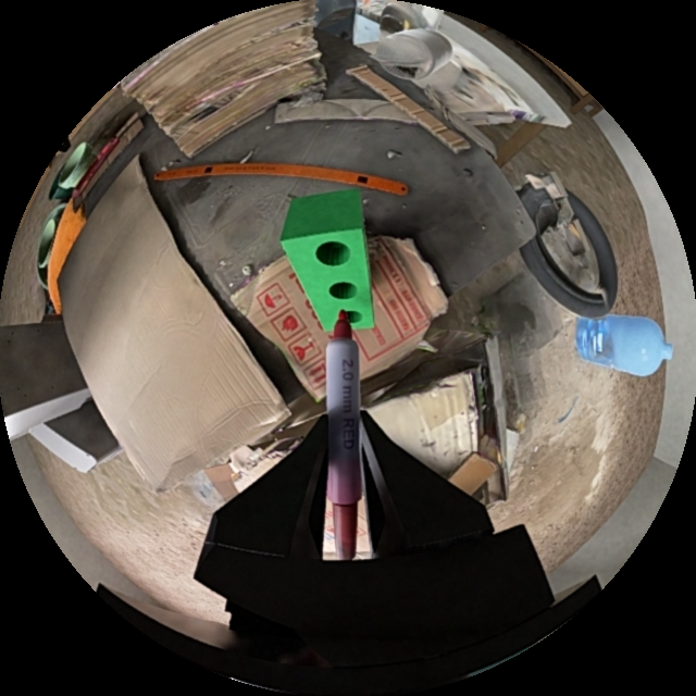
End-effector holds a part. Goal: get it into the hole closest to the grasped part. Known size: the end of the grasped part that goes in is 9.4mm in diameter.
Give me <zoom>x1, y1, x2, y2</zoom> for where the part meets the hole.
<zoom>300, 260, 430, 390</zoom>
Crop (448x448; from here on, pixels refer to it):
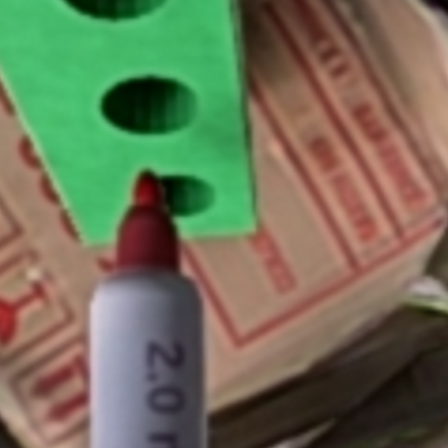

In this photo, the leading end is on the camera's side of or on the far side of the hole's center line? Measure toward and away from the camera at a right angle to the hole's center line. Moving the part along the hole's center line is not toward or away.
far side

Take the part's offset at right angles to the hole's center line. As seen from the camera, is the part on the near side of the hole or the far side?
far

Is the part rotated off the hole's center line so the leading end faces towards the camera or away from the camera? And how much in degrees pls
towards, 15°
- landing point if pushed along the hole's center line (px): (147, 114)
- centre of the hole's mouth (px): (150, 107)
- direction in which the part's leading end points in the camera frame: [-0.01, -0.99, 0.14]
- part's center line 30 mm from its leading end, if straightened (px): (146, 362)
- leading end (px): (147, 168)
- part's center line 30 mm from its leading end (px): (148, 373)
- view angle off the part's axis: 73°
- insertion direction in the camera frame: [-0.01, -0.92, 0.40]
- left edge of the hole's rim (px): (99, 107)
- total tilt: 15°
